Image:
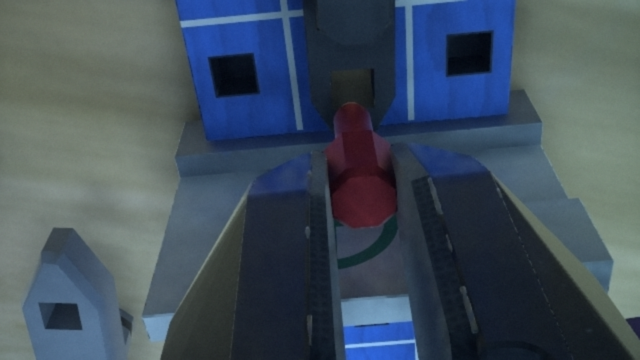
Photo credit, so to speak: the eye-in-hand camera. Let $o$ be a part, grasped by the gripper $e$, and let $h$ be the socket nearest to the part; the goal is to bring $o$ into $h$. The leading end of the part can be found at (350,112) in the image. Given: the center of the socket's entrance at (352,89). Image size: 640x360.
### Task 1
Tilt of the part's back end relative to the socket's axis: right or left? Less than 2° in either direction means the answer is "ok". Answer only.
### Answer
ok
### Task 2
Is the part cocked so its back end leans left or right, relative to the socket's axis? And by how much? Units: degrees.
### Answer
1° right
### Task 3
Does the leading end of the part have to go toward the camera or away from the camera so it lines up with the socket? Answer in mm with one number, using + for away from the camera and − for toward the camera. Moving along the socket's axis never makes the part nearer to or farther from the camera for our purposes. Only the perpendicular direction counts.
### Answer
-3.7
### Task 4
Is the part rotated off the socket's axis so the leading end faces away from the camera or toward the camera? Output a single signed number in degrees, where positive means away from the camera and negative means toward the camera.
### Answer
0
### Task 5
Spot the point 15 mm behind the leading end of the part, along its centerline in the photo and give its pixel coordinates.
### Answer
(357,157)
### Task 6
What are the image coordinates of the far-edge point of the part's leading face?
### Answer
(352,124)
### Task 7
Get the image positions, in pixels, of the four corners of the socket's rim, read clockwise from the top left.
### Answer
(329,71), (374,68), (375,107), (332,110)
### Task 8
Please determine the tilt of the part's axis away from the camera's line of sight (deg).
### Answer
29
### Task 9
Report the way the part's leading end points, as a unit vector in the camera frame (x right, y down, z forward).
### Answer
[-0.03, -0.57, 0.82]
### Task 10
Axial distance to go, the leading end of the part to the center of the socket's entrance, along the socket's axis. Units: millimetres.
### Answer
1.2 mm
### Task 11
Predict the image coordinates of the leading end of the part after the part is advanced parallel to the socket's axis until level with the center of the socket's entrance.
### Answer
(350,108)
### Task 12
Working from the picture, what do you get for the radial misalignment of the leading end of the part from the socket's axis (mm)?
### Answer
3.8
